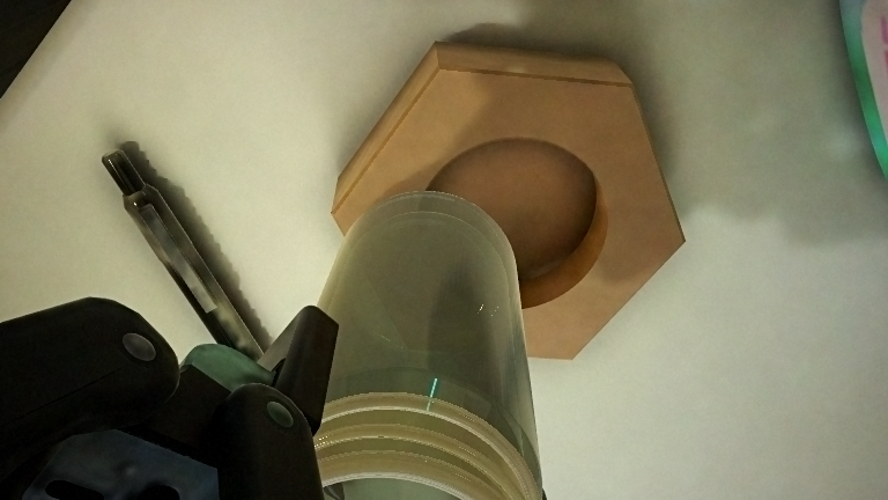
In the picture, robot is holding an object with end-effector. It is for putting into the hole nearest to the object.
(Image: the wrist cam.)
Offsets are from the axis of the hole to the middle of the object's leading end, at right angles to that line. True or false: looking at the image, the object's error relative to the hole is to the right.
False
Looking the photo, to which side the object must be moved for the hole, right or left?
Right
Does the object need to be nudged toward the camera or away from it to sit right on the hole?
Toward it
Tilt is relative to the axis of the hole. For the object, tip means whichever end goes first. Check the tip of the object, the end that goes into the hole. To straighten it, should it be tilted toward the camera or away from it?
Toward the camera
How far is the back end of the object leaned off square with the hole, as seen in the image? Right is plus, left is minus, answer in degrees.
-3°
